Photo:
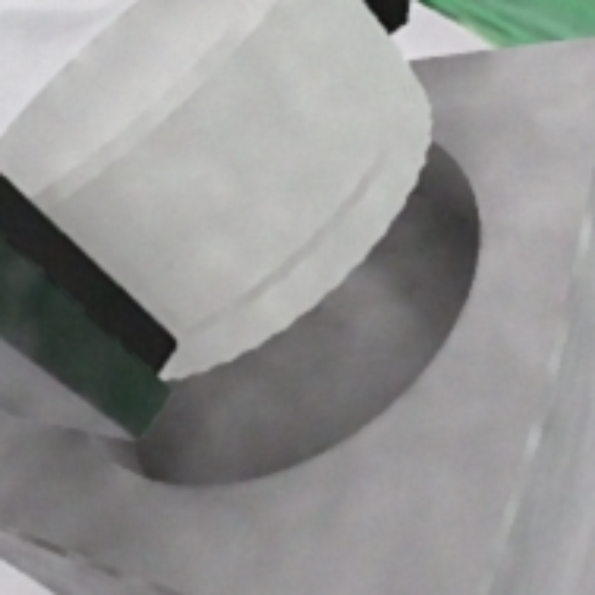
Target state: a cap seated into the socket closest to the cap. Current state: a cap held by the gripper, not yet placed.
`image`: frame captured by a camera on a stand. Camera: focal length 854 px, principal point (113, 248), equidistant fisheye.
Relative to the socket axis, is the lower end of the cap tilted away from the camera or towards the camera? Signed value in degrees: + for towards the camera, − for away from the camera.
11

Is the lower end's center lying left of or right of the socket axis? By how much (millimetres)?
right, 3 mm

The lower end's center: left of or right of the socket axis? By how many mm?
right, 3 mm

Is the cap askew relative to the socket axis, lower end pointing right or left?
right

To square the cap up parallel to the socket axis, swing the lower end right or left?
left

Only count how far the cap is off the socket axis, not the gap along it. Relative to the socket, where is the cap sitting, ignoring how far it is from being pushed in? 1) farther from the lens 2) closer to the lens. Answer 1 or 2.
1

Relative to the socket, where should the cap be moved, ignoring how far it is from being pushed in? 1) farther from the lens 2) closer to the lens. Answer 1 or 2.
2
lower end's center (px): (250, 213)
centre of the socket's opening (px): (259, 280)
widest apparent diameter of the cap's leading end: 423 px
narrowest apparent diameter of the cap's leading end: 184 px
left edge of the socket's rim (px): (77, 410)
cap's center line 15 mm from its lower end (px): (143, 92)
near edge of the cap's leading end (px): (317, 305)
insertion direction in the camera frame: [0.56, 0.64, 0.52]
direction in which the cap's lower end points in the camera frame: [0.66, 0.67, 0.34]
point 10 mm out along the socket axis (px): (204, 208)
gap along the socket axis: 5 mm
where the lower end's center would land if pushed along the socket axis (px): (278, 251)
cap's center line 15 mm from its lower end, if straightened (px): (162, 91)
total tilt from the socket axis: 12°
